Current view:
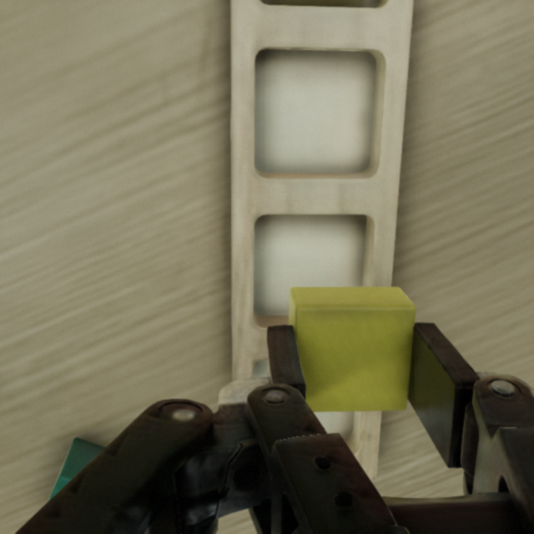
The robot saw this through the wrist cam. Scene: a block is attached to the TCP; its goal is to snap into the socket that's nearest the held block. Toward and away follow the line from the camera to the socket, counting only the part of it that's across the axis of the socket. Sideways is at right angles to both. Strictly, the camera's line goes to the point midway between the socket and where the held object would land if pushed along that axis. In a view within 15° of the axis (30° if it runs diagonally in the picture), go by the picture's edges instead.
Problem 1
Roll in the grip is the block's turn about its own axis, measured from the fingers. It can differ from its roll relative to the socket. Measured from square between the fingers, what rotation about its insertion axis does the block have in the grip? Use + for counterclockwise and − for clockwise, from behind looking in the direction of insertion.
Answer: -2°
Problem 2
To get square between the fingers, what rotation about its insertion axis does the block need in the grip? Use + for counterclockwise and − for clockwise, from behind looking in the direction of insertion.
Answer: 2°
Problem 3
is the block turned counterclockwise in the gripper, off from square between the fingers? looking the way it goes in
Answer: no
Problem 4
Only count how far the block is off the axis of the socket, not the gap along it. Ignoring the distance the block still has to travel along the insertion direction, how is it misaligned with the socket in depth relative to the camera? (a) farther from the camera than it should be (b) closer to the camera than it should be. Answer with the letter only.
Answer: a
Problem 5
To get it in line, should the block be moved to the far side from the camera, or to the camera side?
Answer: To the camera side, 10.9 mm.
